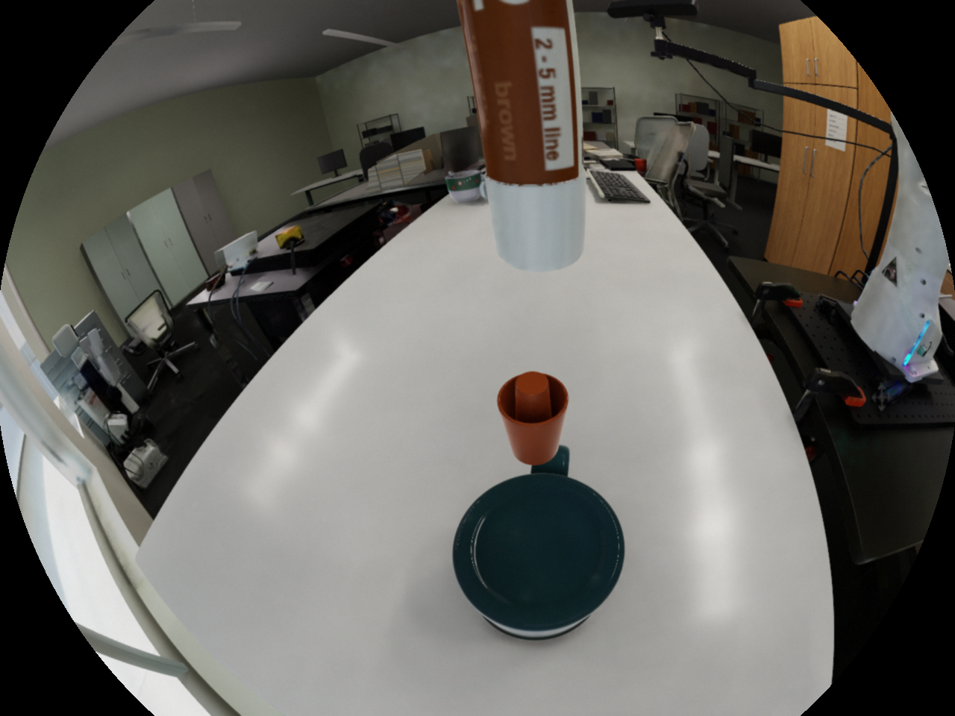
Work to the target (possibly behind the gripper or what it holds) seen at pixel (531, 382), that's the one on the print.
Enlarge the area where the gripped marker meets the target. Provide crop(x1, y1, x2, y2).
crop(300, 70, 720, 490)
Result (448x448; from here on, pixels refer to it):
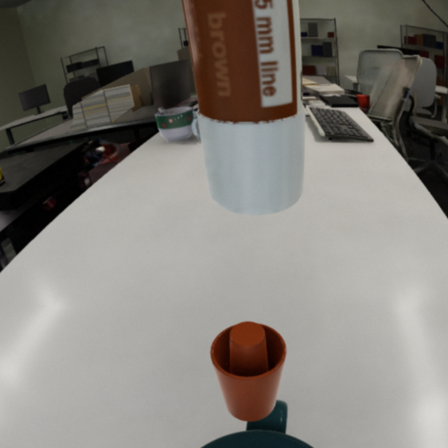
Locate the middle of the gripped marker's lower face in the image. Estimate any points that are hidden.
[255, 191]
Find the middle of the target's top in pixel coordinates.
[247, 333]
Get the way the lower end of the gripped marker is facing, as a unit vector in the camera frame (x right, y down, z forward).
[0.14, 0.66, 0.74]
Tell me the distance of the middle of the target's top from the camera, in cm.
8.3 cm
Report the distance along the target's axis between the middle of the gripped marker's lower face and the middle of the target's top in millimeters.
33 mm
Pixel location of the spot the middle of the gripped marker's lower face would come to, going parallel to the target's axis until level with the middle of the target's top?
[261, 320]
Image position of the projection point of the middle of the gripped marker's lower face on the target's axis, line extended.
[237, 200]
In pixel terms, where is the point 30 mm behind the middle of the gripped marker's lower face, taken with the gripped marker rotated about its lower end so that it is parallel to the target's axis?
[239, 28]
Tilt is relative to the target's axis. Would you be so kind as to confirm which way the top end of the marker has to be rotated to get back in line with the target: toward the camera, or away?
Away
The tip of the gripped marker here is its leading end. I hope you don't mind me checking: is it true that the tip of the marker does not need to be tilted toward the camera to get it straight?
No
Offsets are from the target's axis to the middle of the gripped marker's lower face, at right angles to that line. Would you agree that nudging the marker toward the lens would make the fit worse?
No
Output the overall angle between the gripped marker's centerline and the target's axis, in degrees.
8°
